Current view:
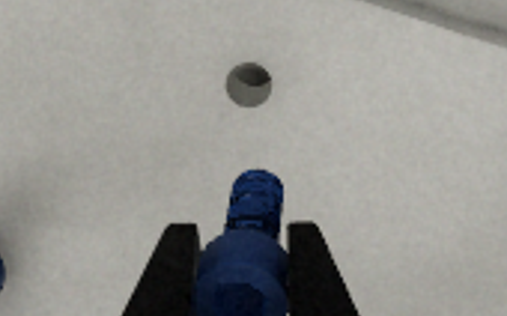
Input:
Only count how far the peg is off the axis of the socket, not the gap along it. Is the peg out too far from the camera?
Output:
Yes
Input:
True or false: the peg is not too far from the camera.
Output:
False
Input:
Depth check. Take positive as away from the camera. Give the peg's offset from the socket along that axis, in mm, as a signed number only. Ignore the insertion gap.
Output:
+5.1
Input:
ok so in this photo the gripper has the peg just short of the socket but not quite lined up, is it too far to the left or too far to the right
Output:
too far to the right
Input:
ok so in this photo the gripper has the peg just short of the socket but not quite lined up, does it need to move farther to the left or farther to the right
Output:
farther to the left
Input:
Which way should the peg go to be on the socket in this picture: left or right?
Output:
left
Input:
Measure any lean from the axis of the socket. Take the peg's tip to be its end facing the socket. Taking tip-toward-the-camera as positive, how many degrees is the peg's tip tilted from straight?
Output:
7 degrees
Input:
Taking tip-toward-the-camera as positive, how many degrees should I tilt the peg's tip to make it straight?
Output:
-7 degrees
